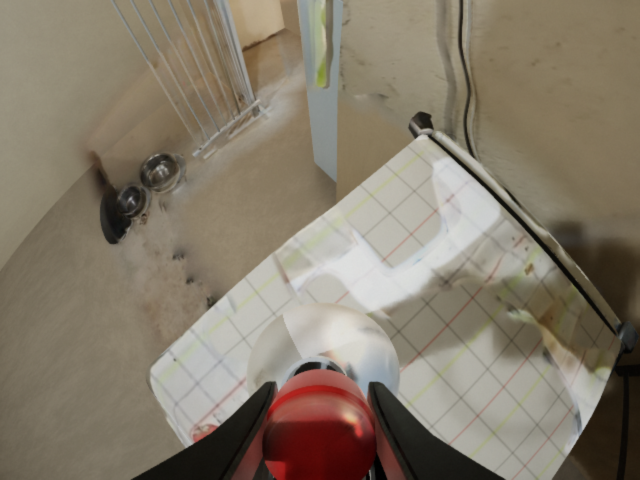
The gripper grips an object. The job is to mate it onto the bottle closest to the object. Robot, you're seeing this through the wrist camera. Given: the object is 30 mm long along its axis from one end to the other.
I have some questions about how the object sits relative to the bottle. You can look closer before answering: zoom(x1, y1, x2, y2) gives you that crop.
zoom(240, 280, 440, 480)
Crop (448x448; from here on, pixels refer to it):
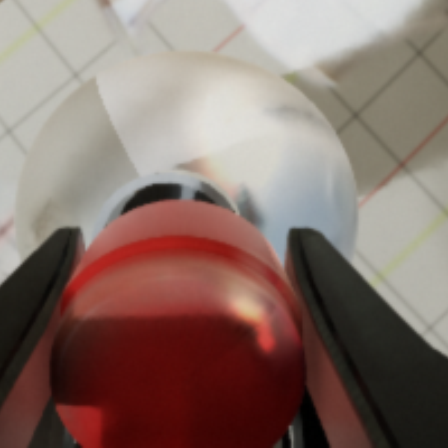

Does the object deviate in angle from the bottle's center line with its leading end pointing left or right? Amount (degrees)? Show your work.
Leading end at (180, 295)
30 mm back along its center line: (177, 389)
If it were straight, that would be at (159, 354)
The difference has a component of 18.2 px right
At about 10.51 px/mm, that's 18.2 / 10.51 = 1.7 mm
Its back end leans asin(1.7 / 30) = 3° that way, so its leading end points left
=> 3° left

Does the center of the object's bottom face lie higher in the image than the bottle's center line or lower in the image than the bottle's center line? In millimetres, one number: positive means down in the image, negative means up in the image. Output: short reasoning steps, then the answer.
Leading end at (180, 295), bottle at (167, 246)
Gap along the axis ≈ 7.9 mm
Pushed straight on, it lands at (184, 285)
Its miss has a component of 38.3 px down in the image
Scale that way ≈ 6.55 px/mm
Offset = 38.3 / 6.55 = 5.8 mm
=> 5.8

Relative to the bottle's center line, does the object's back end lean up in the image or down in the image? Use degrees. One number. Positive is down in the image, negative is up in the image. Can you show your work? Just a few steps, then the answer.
Leading end at (180, 295)
30 mm back along its center line: (177, 389)
If it were straight, that would be at (159, 354)
The difference has a component of 36.1 px down in the image
At about 9.4 px/mm, that's 36.1 / 9.4 = 3.8 mm
Its back end leans asin(3.8 / 30) = 7° that way, so its leading end points up in the image
=> 7
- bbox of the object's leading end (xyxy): [77, 197, 284, 384]
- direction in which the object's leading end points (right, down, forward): [0.01, 0.20, 0.98]
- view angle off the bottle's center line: 9°
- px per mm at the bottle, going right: 6.9
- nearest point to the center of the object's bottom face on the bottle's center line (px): (162, 253)
